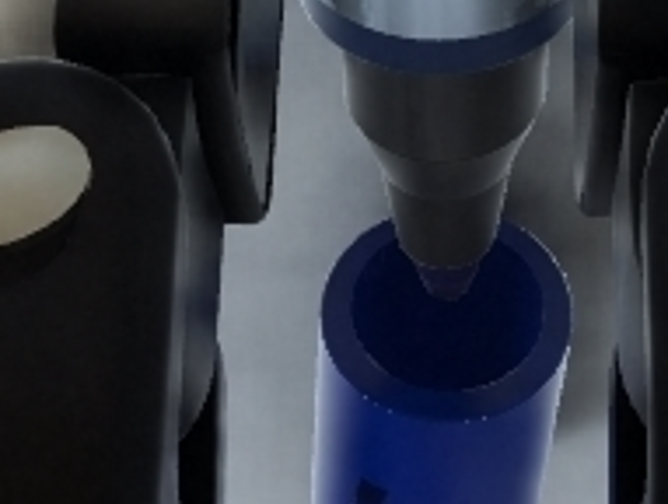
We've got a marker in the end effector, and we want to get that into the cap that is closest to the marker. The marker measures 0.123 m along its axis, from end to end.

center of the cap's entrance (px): [448, 305]
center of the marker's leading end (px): [447, 294]
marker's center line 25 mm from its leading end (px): [445, 38]
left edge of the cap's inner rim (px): [351, 296]
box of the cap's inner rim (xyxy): [350, 226, 543, 391]
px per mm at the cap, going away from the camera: 12.1
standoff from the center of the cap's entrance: 1.0 mm
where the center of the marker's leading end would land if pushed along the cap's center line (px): [446, 303]
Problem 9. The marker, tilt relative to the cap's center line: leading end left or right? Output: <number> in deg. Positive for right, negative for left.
5
